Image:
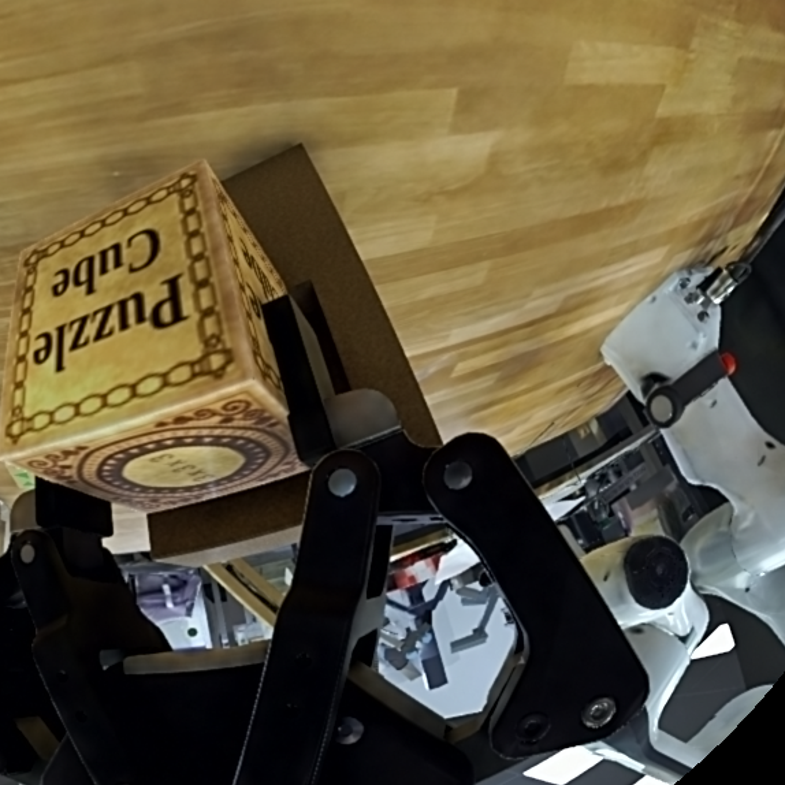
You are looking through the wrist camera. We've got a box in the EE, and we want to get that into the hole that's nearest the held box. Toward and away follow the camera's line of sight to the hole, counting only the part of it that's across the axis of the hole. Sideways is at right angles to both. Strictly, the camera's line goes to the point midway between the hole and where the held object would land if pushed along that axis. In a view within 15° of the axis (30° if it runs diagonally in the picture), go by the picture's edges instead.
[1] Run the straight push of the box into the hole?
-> Not yet. Move the box 8 mm toward the top of the picture. Then slide it straight in.
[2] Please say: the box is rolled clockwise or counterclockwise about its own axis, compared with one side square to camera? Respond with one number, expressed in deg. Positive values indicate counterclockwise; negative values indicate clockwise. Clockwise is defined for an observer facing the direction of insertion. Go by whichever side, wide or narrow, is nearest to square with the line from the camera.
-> -36
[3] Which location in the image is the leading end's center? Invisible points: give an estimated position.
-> (218, 397)
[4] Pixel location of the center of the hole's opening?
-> (249, 390)
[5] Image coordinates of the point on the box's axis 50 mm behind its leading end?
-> (123, 317)
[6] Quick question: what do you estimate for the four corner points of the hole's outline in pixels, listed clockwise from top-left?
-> (158, 343), (310, 278), (371, 446), (178, 508)
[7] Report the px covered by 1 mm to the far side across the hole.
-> 2.7
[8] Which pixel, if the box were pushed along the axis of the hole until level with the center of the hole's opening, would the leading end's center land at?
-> (233, 409)
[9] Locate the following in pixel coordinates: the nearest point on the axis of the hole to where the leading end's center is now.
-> (235, 377)
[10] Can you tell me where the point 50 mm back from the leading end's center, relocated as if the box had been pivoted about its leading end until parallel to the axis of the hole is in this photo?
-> (122, 315)
